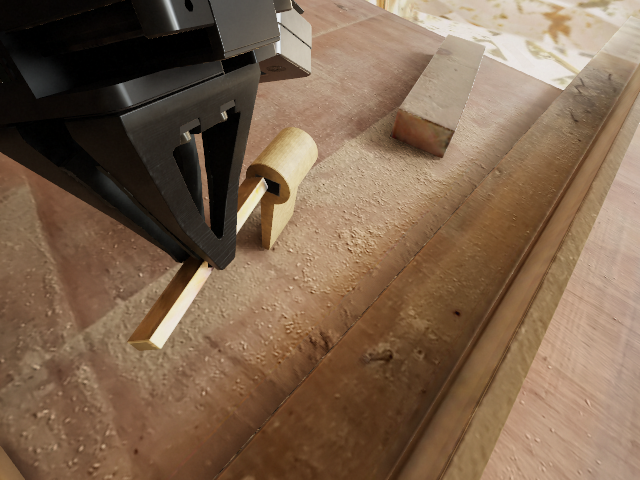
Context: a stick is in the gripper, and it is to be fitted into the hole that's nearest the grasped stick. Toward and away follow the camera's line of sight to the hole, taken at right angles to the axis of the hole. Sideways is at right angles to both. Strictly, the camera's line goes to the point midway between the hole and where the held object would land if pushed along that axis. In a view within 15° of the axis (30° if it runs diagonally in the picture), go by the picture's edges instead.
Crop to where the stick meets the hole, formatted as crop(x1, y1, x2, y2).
crop(210, 130, 310, 230)
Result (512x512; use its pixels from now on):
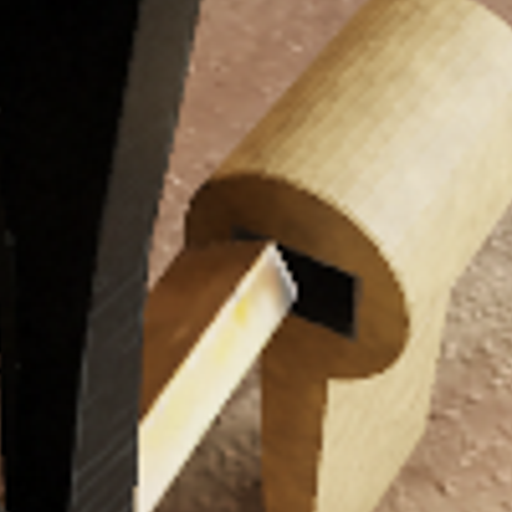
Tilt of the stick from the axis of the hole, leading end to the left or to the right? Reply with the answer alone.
left
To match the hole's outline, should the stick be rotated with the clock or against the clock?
with
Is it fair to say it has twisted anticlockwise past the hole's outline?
Yes
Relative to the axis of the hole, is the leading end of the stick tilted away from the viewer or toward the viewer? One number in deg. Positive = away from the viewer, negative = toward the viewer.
+3
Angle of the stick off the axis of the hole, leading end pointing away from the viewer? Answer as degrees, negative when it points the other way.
+3
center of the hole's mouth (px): [294, 283]
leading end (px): [242, 266]
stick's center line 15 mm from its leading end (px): [180, 355]
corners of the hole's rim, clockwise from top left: [235, 226], [356, 277], [351, 338], [236, 289]
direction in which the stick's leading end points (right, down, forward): [0.31, -0.72, 0.62]
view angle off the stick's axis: 48 degrees
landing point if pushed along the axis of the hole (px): [255, 251]
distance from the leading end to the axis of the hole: 5 mm
